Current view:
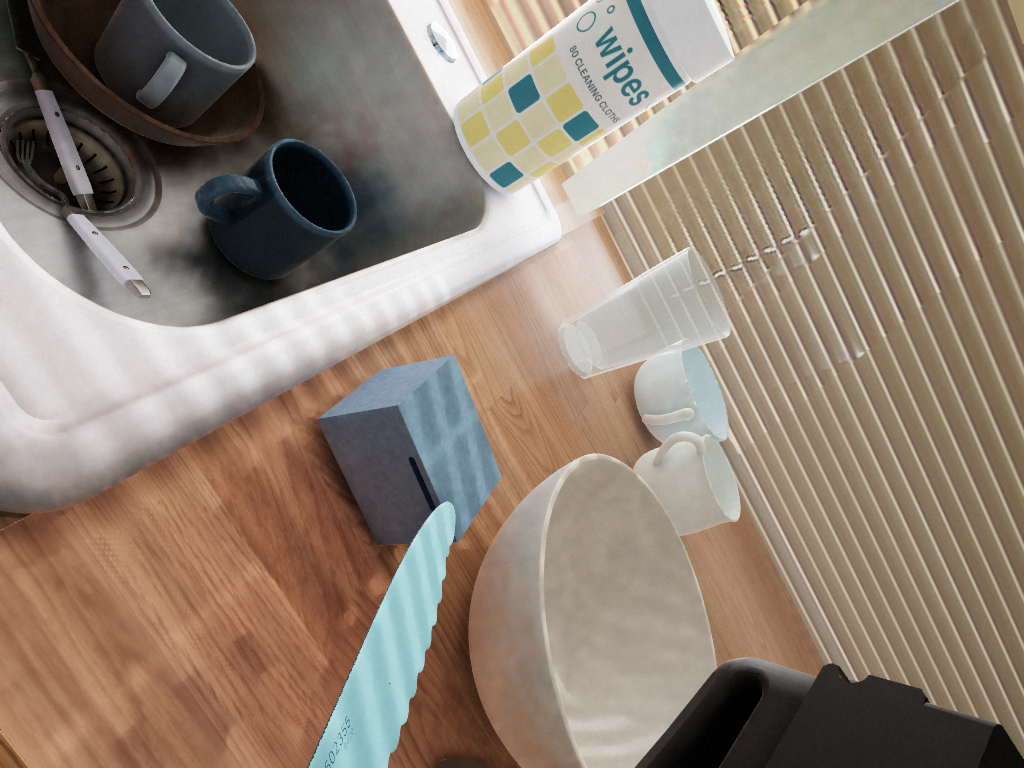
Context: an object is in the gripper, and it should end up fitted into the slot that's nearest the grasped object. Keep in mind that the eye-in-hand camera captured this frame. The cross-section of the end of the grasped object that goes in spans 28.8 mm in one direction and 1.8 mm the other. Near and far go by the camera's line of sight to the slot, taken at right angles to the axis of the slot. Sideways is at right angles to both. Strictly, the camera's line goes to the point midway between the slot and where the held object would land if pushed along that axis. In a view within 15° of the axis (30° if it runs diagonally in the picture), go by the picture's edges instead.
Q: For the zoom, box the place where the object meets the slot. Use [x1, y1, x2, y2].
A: [220, 400, 530, 710]
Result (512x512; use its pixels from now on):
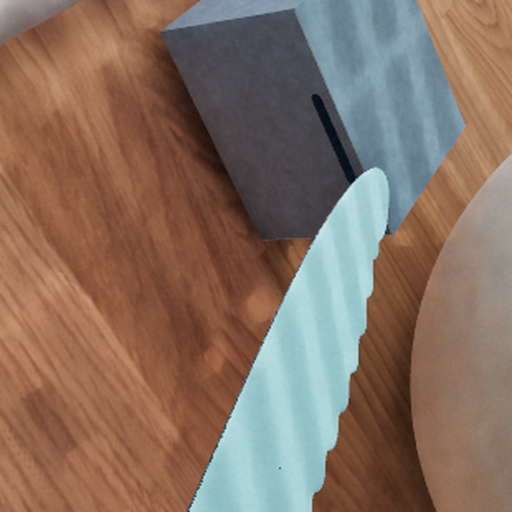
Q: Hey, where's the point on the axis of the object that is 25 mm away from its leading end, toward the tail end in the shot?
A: (362, 230)
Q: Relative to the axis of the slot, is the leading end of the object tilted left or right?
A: Left
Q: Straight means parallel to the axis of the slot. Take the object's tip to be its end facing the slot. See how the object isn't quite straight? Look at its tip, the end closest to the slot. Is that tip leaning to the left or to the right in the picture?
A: Left
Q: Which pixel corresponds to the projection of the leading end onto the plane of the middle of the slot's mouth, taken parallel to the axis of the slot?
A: (390, 172)
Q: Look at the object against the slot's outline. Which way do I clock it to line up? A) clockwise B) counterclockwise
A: B
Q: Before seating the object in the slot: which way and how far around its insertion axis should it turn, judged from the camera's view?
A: counterclockwise 5.9°
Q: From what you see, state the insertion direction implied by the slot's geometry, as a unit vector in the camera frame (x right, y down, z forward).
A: [0.36, -0.43, 0.83]
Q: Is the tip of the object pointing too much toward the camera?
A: No
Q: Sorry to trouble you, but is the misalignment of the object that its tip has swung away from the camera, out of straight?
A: Yes
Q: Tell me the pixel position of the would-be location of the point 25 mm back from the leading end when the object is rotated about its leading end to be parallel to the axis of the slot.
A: (342, 238)
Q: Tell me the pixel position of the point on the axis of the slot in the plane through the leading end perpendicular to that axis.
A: (328, 146)
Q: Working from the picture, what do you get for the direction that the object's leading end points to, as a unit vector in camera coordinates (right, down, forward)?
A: [0.14, -0.33, 0.93]
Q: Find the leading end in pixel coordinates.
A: (385, 179)
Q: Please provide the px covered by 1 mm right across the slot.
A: 3.6
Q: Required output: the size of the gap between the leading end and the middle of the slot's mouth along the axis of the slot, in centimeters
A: 0.33
